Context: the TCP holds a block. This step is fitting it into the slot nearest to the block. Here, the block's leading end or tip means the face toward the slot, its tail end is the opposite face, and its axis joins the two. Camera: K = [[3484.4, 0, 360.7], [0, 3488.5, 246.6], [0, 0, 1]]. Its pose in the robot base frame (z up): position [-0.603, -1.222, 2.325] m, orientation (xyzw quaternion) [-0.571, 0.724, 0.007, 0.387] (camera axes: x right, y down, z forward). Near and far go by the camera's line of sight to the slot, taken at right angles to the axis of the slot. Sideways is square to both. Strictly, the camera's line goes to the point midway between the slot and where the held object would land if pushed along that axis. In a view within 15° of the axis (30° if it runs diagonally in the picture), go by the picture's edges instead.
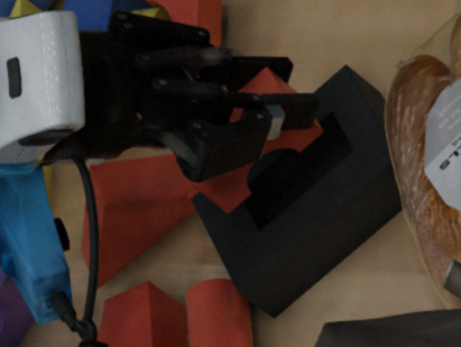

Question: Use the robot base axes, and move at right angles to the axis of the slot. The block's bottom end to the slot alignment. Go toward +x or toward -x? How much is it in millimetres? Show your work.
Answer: Move toward the bottom of the picture ≈ -3.3 mm, along [-0.63, 0.78, 0.00]
Move away from the viewer ≈ 0.1 mm, along [0.78, 0.63, 0.00]
x: -3.3 × -0.63 + 0.1 × 0.78 = 2.2 mm
Final answer: +x, 2.2 mm
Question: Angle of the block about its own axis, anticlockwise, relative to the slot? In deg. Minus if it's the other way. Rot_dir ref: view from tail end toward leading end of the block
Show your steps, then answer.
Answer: Across its leading end, its midline runs from (216, 195) to (312, 112)
Matched to the slot, that would run from (215, 193) to (313, 114)
So it's rolled about 3° anticlockwise
Final answer: 3
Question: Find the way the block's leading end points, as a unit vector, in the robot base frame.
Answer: [0.03, 0.07, -1.00]
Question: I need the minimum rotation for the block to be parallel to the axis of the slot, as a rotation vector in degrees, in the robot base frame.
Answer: [-4, 2, 0]
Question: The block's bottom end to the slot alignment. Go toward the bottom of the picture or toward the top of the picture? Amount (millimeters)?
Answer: up, 3.3 mm
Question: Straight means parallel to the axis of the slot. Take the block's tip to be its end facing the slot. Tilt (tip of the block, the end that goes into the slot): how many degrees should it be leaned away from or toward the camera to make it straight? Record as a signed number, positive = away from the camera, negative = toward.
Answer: -4°
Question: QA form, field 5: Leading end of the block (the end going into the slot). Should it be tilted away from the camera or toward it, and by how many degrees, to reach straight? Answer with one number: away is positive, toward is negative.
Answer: -4°
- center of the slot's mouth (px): (295, 171)
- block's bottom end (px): (263, 153)
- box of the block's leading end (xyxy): [204, 93, 324, 214]
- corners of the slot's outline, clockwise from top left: (238, 192), (332, 110), (354, 150), (258, 232)
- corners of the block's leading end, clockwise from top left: (204, 175), (299, 93), (324, 132), (228, 214)
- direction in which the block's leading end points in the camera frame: [0.51, 0.43, 0.75]
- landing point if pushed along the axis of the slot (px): (292, 175)
